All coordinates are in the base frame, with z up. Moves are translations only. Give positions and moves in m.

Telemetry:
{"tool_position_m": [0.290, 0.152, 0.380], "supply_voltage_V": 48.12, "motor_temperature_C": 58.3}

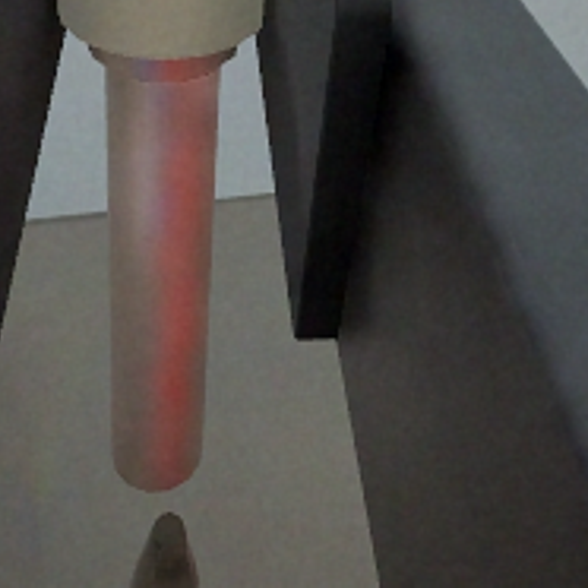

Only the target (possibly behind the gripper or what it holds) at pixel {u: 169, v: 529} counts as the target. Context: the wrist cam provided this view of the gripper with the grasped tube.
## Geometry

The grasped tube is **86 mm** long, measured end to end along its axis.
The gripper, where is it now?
[0.290, 0.152, 0.380]

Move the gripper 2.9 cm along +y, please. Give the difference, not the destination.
[0.000, 0.029, 0.000]

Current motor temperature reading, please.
58.3 C
